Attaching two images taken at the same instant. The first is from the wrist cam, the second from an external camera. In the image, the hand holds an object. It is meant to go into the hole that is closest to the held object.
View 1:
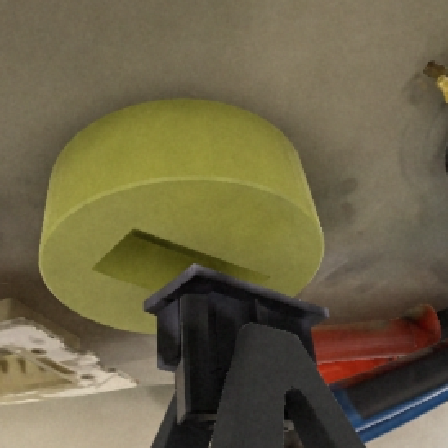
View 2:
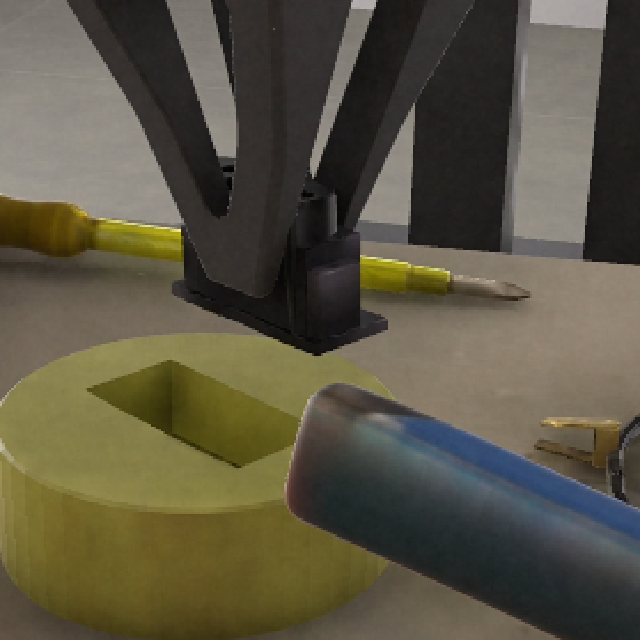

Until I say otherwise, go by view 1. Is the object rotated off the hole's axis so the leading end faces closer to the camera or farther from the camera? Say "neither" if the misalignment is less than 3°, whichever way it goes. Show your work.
Leading end at x=240, y=306
10 mm back along its center line: x=245, y=347
If it were straight, that would be at x=246, y=347
The difference has a component of 0.1 px closer to the camera
At about 1.78 px/mm, that's 0.1 / 1.78 = 0.1 mm
Its tail end leans asin(0.1 / 10) = 1° that way, so its leading end points farther from the camera
=> neither
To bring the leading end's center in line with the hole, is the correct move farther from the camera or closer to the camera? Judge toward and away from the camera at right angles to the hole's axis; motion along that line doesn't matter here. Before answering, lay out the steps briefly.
View 1: leading end at x=240, y=306, hole at x=183, y=275
View 2: leading end at x=276, y=312, hole at x=201, y=410
Let g be the gap along the axis, d the offset away from view 1's camera, and s the offset to the right in view 1
s ≈ 12.7 mm
In view 1 it looks 8.2 mm out along the axis: 0.85 g + 0.52 d - 0.03 s = 8.2
In view 2 it looks 18.3 mm out along the axis: 0.9 g - 0.44 d - 0.06 s = 18.3
Solving: g = 16.3 mm, d = -10.1 mm
=> farther
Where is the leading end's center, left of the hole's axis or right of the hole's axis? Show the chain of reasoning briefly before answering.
Leading end at x=240, y=306, hole at x=183, y=275
Gap along the axis ≈ 16.3 mm
Pushed straight in, it lands at x=231, y=248
Its miss has a component of 50.8 px right
Scale that way ≈ 4.0 px/mm
Offset = 50.8 / 4.0 = 12.7 mm
=> right
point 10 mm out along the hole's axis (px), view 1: x=185, y=309
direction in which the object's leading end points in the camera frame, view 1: [-0.08, -0.68, 0.72]
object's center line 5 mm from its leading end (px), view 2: x=276, y=287
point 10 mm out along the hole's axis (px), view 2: x=201, y=361
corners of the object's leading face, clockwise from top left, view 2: x=168, y=295, x=243, y=272, x=388, y=330, x=314, y=358
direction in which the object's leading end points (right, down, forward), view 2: [-0.06, 0.92, 0.39]
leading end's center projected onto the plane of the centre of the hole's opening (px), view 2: x=275, y=390
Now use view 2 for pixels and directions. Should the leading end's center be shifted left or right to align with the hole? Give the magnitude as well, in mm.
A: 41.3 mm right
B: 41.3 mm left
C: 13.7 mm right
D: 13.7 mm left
D
